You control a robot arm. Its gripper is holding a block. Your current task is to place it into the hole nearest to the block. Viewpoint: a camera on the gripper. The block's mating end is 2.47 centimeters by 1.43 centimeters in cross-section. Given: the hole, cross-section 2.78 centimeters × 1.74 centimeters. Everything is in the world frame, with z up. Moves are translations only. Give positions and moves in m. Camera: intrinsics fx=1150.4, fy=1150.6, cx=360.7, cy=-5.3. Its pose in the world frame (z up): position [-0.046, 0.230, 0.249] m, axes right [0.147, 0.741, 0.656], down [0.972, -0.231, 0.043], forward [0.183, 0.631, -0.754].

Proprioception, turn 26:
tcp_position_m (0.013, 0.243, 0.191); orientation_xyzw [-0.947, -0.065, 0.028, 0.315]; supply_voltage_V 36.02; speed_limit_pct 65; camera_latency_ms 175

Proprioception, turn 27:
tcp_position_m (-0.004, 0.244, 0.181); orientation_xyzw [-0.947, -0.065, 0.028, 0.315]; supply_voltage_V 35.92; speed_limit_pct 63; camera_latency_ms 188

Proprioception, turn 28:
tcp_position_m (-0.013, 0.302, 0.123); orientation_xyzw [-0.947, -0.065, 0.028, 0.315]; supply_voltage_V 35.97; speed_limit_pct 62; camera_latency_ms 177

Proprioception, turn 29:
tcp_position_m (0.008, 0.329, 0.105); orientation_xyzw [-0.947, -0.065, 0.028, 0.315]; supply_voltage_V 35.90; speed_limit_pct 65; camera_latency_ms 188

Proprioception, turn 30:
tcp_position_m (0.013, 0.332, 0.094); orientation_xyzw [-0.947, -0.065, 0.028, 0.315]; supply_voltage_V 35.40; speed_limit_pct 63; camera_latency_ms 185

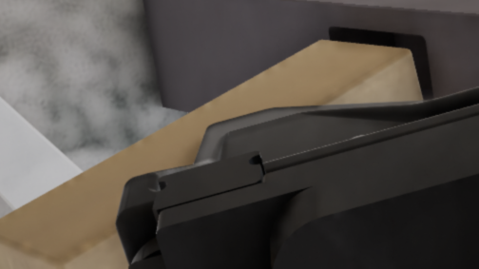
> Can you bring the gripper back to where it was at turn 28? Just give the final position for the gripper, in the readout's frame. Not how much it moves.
(-0.013, 0.302, 0.123)
